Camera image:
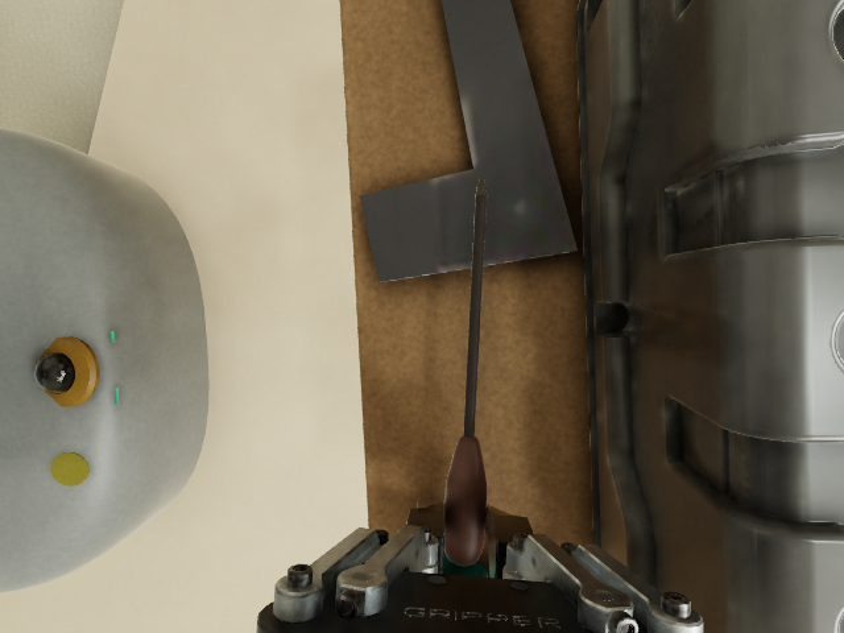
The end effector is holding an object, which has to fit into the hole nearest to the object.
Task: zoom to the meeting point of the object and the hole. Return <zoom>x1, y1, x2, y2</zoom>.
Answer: <zoom>290, 393, 530, 633</zoom>
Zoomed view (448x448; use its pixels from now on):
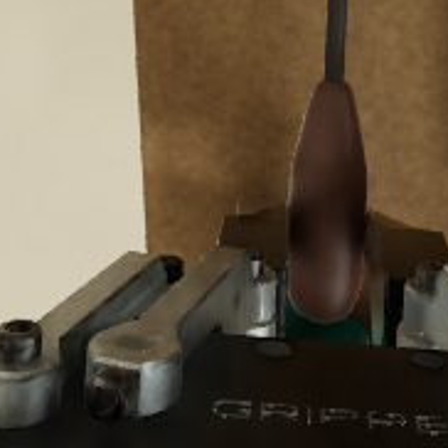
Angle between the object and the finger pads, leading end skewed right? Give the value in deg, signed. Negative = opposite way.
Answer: 0
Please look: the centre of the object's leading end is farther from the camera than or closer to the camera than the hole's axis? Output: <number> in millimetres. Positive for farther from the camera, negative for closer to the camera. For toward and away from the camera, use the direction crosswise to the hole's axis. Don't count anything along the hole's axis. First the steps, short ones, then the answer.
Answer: Leading end at [321, 311], hole at [318, 332]
Gap along the axis ≈ 1.5 mm
Pushed straight in, it lands at [320, 318]
Its miss has a component of 14.8 px farther from the camera
Scale that way ≈ 2.43 px/mm
Offset = 14.8 / 2.43 = 6.1 mm
=> 6.1
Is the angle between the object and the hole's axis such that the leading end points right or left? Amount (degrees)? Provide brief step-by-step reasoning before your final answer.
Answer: Leading end at [321, 311]
50 mm back along its center line: [333, 89]
If it were straight, that would be at [352, 92]
The difference has a component of 18.9 px left
At about 4.63 px/mm, that's 18.9 / 4.63 = 4.1 mm
Its rear end leans asin(4.1 / 50) = 5° that way, so its leading end points right
=> right, 5 degrees
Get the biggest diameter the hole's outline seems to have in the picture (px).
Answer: 103 px
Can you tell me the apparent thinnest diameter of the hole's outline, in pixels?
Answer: 54 px
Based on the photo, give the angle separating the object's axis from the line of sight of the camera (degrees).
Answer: 63 degrees
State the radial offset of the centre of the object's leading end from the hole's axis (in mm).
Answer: 6.1 mm
